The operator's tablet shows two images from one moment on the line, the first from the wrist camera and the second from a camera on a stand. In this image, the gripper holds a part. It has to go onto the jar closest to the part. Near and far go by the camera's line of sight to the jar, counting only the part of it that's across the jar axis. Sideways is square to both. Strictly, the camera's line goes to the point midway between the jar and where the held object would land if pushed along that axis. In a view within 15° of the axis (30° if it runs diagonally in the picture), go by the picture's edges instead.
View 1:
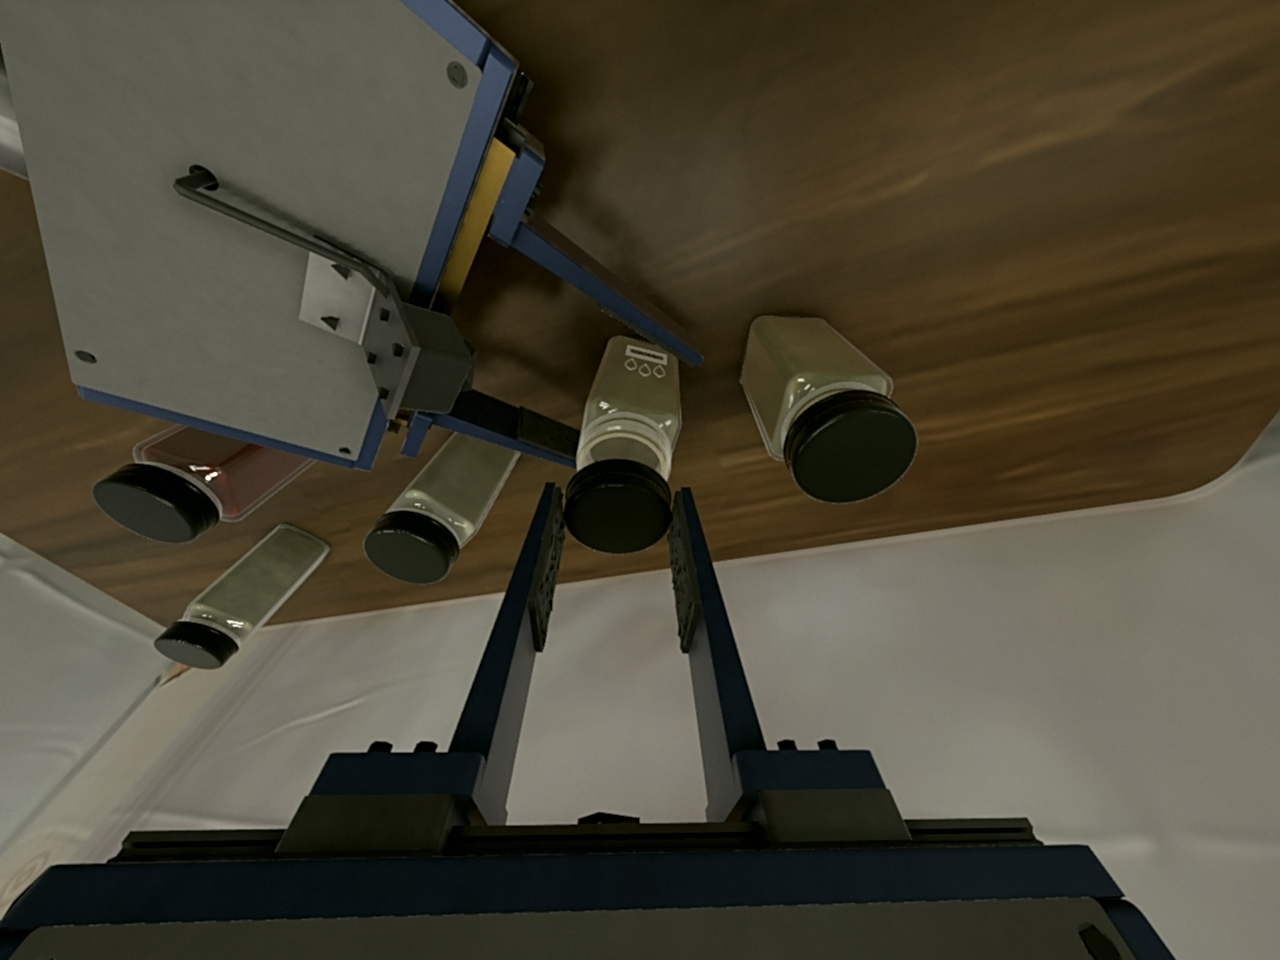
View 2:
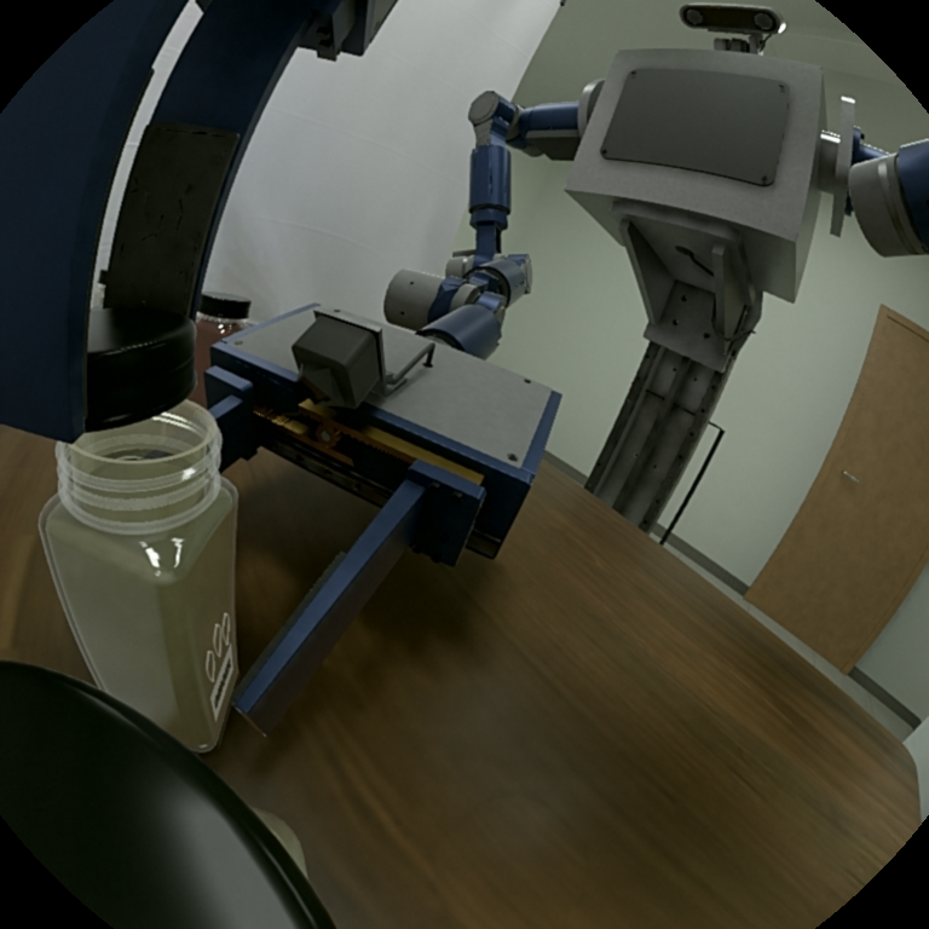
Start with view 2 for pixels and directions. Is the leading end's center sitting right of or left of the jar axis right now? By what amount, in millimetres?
left, 7.6 mm
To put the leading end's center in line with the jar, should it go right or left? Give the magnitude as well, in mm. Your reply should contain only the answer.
right, 7.6 mm
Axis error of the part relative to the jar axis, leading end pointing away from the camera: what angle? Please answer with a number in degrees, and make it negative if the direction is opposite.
1
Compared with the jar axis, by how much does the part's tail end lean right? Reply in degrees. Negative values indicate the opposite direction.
-6
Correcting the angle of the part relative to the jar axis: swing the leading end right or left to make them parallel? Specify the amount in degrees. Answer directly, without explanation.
left, 6°
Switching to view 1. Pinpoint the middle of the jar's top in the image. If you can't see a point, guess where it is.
[622, 472]
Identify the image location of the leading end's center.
[618, 498]
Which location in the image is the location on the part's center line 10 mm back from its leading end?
[617, 517]
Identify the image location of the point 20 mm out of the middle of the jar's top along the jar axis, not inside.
[617, 505]
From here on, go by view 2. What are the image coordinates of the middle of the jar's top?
[138, 421]
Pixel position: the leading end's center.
[105, 387]
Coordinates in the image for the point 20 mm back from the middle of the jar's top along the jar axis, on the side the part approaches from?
[147, 322]
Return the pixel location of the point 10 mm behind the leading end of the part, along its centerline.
[104, 339]
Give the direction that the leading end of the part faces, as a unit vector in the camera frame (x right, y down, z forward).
[-0.27, 0.86, 0.44]
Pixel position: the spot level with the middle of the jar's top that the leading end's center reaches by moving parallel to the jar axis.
[105, 412]
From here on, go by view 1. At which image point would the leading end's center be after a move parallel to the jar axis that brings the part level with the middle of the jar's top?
[619, 490]
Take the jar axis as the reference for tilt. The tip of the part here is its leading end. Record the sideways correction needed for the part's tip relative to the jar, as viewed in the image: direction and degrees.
Right, 4°
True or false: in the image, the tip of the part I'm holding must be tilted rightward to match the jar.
True
